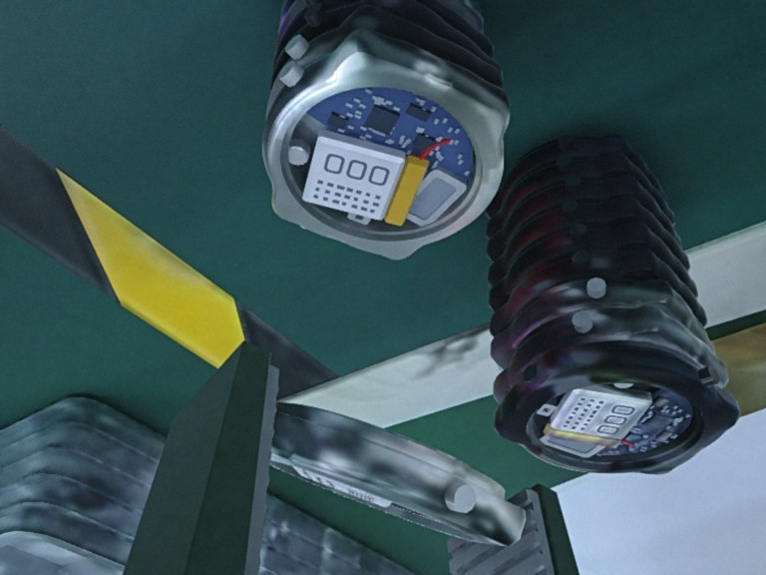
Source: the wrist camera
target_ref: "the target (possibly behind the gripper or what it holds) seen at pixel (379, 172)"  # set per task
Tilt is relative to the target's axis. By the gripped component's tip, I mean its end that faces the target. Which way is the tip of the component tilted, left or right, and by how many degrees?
Right, 13 degrees
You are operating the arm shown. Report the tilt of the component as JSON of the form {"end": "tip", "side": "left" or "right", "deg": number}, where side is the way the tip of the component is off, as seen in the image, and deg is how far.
{"end": "tip", "side": "right", "deg": 13}
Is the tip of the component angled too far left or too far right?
Too far right
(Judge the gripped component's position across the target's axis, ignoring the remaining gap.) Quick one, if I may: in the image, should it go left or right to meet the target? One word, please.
left
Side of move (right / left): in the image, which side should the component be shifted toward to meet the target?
Left
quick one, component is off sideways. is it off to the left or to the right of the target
to the right
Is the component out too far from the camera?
Yes
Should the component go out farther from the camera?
No
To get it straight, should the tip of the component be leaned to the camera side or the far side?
Lean it 21° to the far side.
